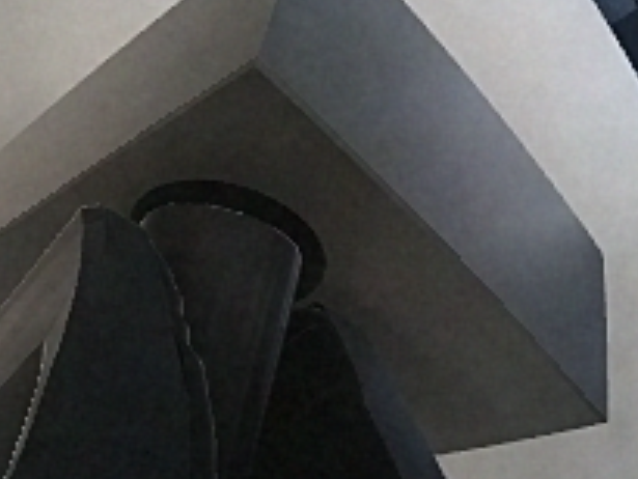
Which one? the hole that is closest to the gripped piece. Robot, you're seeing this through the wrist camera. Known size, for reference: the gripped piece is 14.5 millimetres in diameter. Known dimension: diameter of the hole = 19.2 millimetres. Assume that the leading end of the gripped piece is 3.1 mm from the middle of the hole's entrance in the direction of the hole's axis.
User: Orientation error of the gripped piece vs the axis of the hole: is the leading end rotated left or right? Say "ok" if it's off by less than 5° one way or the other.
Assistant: ok

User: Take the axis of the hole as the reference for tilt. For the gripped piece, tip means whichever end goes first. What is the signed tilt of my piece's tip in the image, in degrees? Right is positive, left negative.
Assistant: -2.4°

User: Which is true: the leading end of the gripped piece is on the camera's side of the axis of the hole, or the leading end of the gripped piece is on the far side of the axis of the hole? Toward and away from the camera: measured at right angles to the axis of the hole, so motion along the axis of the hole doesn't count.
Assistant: camera's side

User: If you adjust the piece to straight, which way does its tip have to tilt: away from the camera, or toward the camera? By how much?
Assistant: Away from the camera, 11.3 degrees
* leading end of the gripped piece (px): [221, 244]
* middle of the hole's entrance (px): [225, 249]
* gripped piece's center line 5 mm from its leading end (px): [207, 296]
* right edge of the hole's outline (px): [321, 280]
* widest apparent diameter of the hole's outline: 202 px
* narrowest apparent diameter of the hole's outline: 119 px
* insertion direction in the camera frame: [0.29, -0.76, 0.58]
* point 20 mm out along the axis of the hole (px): [163, 440]
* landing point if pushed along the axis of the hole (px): [230, 218]
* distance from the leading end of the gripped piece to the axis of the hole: 0.49 cm
